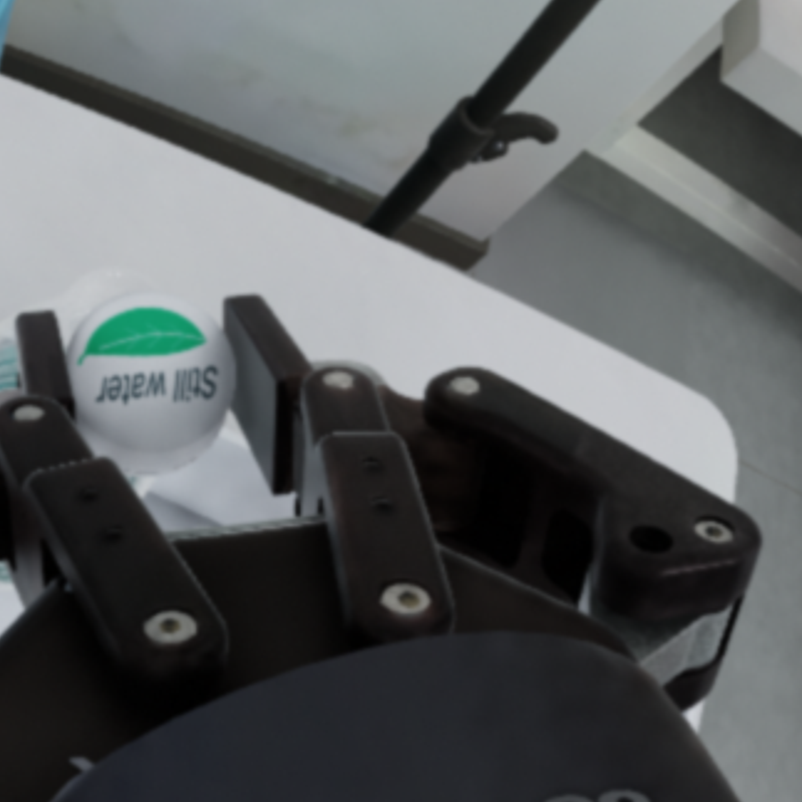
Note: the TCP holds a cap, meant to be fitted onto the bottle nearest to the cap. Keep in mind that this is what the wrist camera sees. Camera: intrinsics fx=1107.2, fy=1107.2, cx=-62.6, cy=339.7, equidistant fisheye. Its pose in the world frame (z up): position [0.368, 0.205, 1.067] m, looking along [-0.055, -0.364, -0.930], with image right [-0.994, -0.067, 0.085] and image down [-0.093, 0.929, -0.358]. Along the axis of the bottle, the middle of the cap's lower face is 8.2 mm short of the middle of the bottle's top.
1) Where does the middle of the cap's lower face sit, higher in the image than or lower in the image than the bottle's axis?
lower
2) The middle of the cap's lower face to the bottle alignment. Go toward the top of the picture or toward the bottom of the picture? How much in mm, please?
18.4 mm up
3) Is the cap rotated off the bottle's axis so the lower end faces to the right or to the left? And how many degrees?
9.5° right
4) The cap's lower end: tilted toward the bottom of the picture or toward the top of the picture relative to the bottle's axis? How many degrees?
0.5° down
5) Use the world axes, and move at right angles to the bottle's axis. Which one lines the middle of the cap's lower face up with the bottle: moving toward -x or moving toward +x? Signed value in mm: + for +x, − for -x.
2.7
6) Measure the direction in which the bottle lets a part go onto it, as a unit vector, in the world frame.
[0.00, 0.00, -1.00]
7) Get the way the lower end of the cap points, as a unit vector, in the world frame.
[-0.17, 0.00, -0.99]
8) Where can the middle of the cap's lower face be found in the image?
(143, 395)
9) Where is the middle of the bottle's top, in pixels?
(120, 322)
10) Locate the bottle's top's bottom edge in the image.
(124, 381)
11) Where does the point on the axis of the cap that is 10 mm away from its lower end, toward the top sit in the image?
(148, 378)
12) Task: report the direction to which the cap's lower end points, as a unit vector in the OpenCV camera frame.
[0.08, 0.37, 0.93]
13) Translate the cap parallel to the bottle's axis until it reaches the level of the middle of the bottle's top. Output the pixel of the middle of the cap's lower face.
(132, 408)
